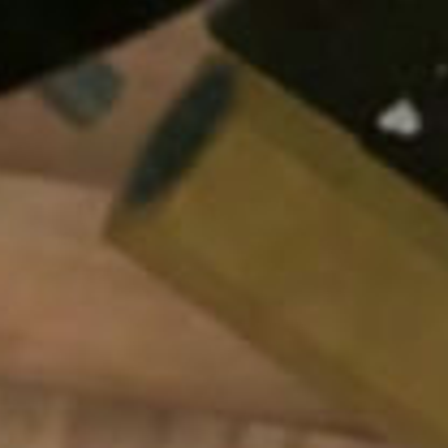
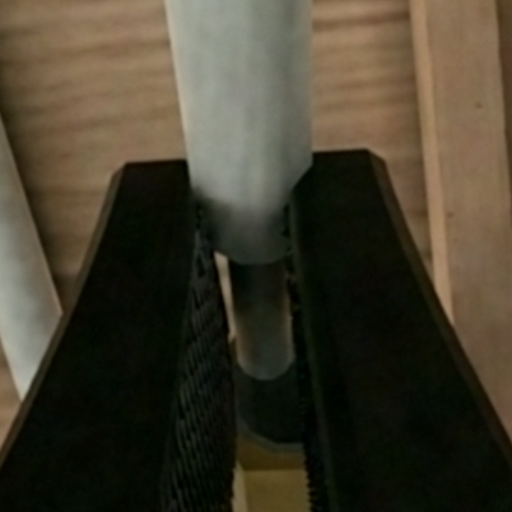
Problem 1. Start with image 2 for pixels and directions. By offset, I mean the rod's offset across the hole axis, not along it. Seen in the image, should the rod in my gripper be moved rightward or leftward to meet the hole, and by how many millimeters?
Rightward, 2.0 mm

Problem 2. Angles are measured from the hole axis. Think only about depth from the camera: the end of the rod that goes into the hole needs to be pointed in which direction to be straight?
Toward the camera

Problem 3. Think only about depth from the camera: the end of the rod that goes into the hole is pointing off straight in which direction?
Away from the camera
